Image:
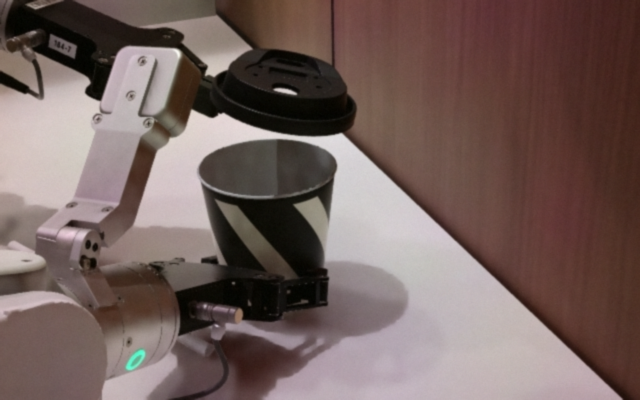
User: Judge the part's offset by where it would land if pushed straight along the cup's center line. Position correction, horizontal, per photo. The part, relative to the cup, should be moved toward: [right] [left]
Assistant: Left
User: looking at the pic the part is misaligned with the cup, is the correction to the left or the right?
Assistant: to the left
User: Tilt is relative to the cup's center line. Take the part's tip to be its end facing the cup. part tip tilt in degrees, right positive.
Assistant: -13
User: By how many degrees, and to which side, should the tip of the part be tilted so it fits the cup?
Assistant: 13° to the right
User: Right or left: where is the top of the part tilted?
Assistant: right
